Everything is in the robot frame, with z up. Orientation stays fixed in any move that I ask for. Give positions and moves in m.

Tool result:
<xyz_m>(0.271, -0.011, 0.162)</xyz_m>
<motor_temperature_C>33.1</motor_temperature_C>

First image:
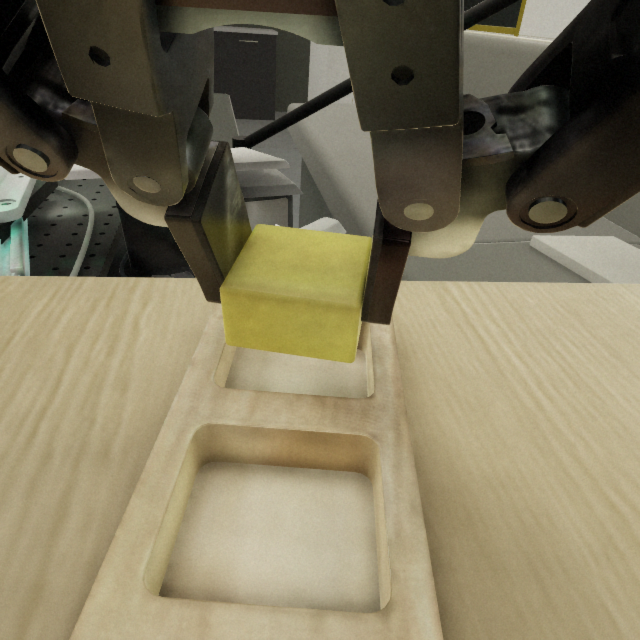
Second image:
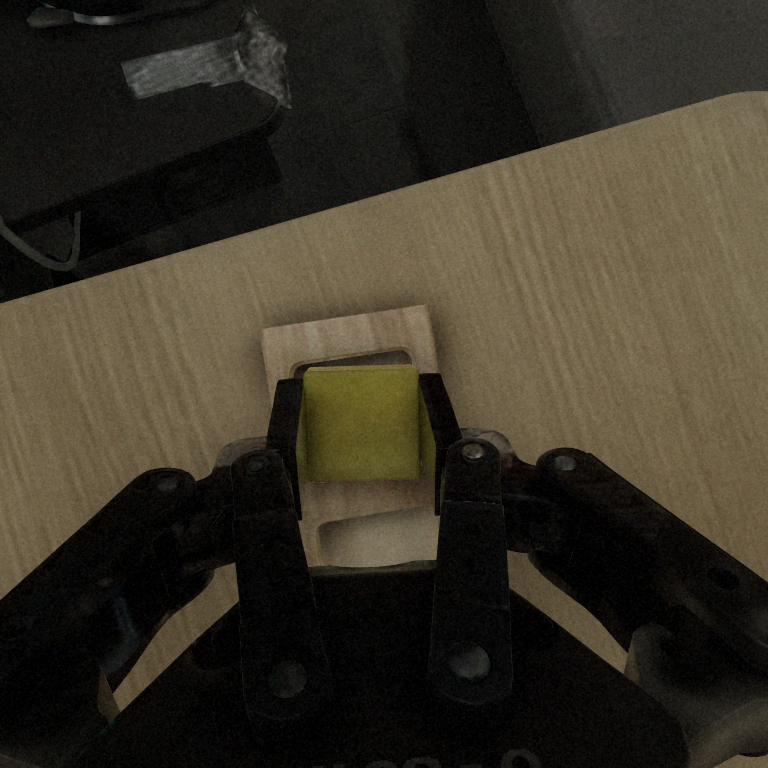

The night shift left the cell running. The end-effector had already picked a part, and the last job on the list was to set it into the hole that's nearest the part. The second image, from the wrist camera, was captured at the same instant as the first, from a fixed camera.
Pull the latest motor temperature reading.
33.1 C
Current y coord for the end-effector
-0.011
